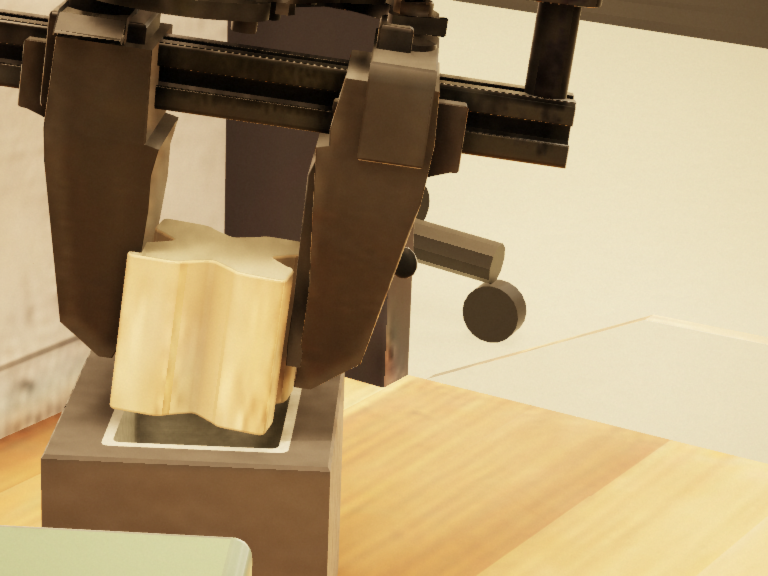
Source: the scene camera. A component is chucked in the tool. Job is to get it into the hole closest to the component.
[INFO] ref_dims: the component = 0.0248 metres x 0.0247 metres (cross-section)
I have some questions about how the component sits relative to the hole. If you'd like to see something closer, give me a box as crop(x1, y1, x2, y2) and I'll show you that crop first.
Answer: crop(0, 160, 380, 540)
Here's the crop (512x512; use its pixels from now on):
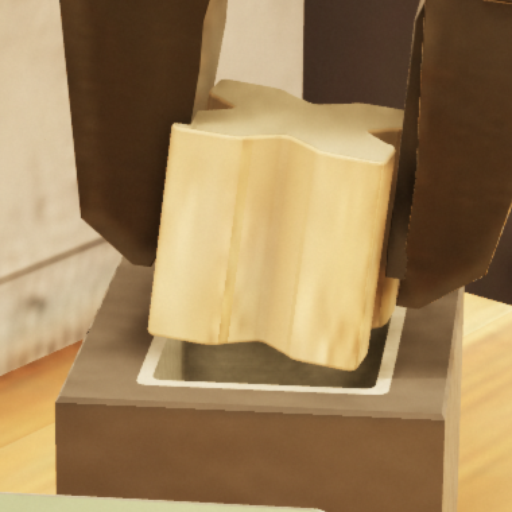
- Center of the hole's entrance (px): (276, 343)
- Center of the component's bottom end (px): (274, 322)
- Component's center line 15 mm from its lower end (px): (290, 200)
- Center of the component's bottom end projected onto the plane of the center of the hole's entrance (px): (274, 344)
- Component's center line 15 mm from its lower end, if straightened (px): (275, 200)
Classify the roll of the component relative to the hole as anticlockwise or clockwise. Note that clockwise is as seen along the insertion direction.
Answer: Clockwise
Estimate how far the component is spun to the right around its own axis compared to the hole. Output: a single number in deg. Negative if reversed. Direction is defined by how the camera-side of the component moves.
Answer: -6.5
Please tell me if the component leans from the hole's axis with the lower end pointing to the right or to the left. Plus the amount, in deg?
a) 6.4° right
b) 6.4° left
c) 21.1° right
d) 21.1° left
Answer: b
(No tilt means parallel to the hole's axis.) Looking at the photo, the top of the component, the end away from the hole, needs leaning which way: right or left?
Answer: left
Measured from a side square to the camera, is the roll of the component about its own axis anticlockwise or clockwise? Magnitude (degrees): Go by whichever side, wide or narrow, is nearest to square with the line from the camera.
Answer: Clockwise, 10.0°
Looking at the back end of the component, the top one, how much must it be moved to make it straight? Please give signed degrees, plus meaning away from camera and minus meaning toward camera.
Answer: -2.1°
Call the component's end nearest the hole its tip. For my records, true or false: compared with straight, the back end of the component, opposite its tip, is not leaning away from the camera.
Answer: False
